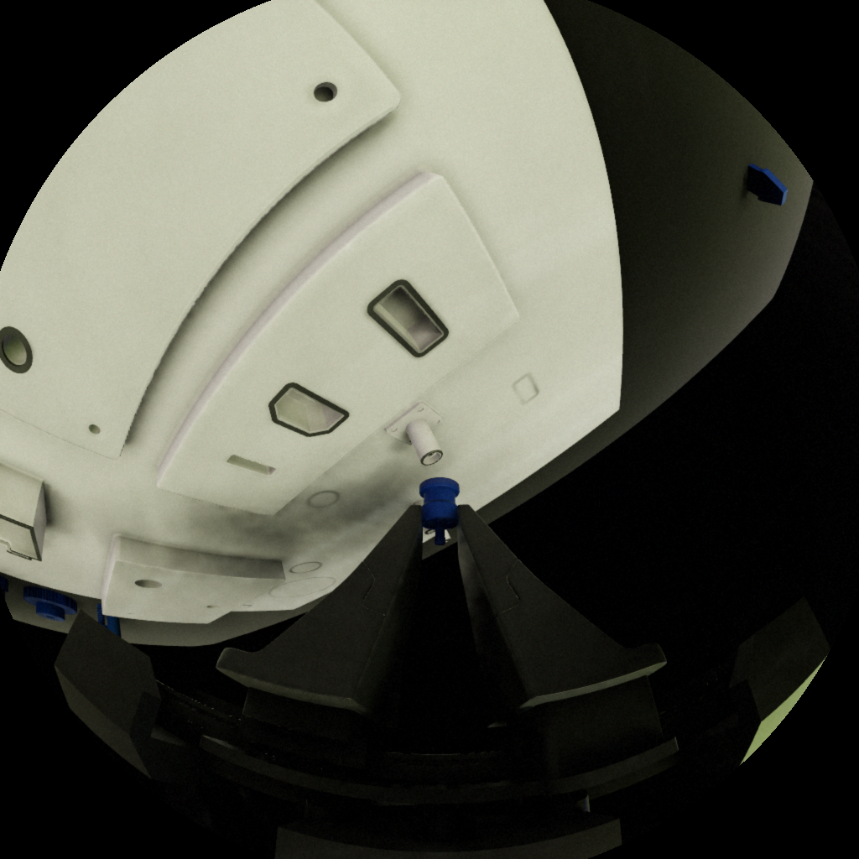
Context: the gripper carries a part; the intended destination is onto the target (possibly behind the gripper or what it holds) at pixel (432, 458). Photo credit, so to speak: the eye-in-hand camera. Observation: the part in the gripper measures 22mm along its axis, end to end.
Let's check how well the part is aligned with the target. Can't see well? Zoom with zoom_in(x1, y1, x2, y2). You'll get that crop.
zoom_in(380, 440, 520, 580)
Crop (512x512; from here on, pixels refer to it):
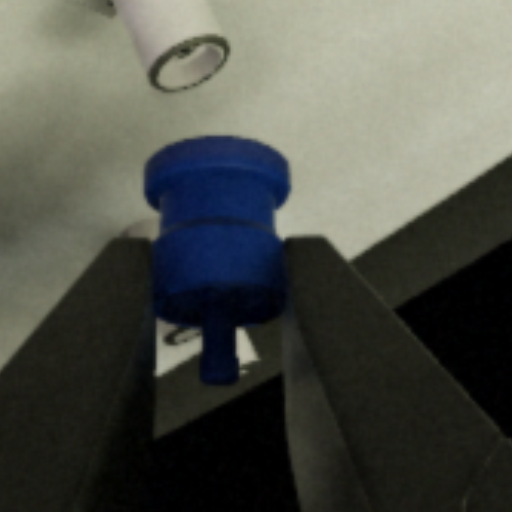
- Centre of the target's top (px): (191, 67)
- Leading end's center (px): (216, 167)
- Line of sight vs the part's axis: 64°
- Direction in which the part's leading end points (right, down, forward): [0.00, -0.81, 0.59]
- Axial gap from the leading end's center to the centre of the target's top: 6.8 mm
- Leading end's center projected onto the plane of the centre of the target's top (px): (189, 111)
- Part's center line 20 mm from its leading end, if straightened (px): (303, 345)
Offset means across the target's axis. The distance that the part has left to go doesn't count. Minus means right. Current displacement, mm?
2.0 mm
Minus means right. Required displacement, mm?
-2.0 mm
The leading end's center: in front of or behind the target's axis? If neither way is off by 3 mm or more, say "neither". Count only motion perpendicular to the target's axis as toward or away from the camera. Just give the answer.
Behind
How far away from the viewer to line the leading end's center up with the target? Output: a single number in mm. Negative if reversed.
-8.3
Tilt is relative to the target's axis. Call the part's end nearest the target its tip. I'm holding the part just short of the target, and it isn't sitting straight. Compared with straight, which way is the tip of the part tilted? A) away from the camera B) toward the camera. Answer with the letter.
A
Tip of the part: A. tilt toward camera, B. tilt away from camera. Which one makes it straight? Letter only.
A
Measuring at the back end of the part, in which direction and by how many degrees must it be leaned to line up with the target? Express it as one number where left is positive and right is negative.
-22°
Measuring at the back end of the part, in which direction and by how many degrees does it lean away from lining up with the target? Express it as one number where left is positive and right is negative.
+22°
